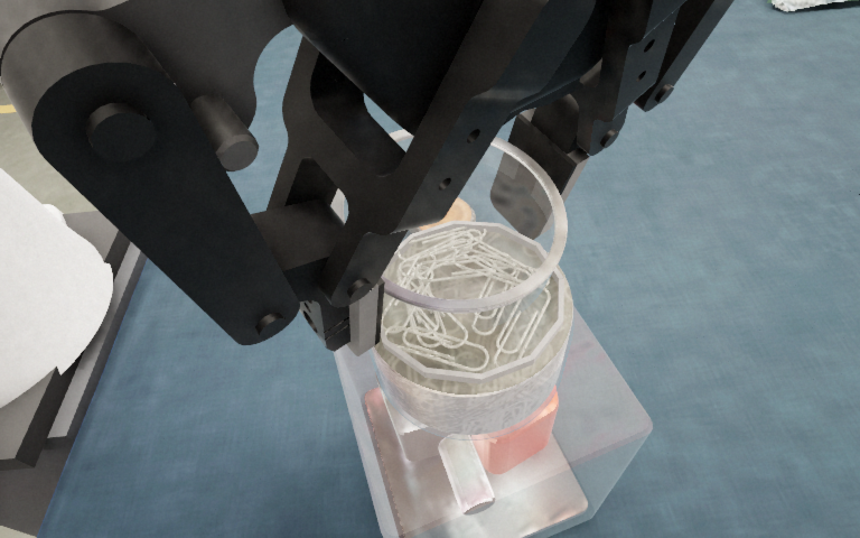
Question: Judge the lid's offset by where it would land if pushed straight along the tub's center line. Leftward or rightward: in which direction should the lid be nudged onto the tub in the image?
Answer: Rightward
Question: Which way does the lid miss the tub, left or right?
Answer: left
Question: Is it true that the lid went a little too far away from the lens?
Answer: Yes
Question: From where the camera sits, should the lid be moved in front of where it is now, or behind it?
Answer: in front
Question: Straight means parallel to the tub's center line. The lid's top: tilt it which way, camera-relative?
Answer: Away from the camera.
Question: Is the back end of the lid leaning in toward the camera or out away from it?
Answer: toward
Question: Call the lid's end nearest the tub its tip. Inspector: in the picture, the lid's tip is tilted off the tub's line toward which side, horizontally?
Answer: Left
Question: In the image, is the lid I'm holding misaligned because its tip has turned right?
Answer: No
